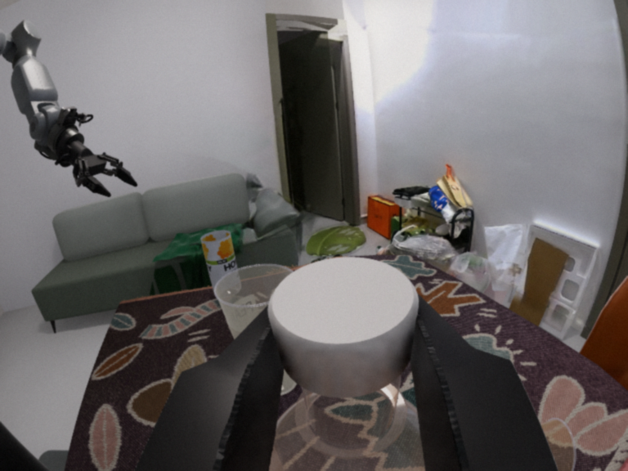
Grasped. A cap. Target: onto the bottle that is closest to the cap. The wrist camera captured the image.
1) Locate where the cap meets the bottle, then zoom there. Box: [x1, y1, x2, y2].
[190, 191, 470, 471]
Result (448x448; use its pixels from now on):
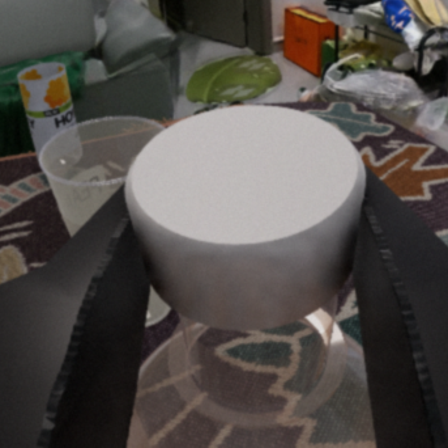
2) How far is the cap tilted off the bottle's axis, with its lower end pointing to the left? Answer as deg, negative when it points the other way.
-1
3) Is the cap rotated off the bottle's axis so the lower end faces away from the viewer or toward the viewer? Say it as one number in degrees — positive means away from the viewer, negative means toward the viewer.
4
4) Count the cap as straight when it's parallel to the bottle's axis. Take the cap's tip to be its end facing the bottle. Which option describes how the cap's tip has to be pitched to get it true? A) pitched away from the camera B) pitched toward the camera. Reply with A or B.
B
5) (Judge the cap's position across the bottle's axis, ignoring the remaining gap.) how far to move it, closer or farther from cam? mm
farther, 3.9 mm
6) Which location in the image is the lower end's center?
(249, 242)
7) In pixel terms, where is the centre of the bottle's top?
(258, 346)
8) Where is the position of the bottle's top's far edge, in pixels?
(257, 282)
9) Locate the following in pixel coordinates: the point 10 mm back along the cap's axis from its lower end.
(245, 192)
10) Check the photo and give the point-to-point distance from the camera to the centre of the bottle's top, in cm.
10.0 cm
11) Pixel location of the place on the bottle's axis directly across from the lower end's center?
(257, 225)
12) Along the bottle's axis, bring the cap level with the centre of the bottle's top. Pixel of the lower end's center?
(251, 361)
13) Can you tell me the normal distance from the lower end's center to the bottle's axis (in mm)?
4.2
